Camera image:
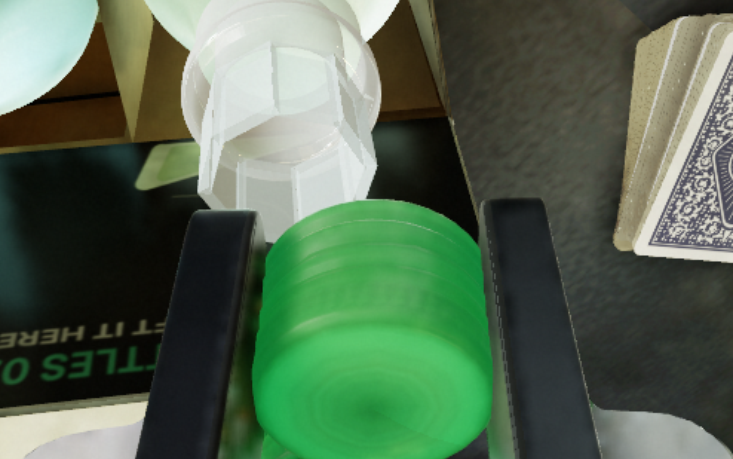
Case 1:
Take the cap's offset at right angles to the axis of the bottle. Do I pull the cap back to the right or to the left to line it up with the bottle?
left
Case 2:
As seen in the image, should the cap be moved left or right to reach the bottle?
Left
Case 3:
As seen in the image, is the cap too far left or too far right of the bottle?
Too far right
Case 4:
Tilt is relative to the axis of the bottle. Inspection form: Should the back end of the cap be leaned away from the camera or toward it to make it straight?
The back end should be leaned 2° toward the camera.
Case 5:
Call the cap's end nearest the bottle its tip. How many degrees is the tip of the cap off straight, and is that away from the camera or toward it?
2°, toward the camera
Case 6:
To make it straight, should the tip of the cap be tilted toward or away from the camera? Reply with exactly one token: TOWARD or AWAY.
AWAY
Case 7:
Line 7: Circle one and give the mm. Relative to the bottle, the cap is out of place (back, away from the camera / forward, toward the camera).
Back, away from the camera, 9.6 mm
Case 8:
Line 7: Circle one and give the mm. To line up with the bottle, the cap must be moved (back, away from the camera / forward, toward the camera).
Forward, toward the camera, 9.6 mm
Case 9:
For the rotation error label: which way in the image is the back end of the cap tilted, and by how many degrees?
Left, 7°
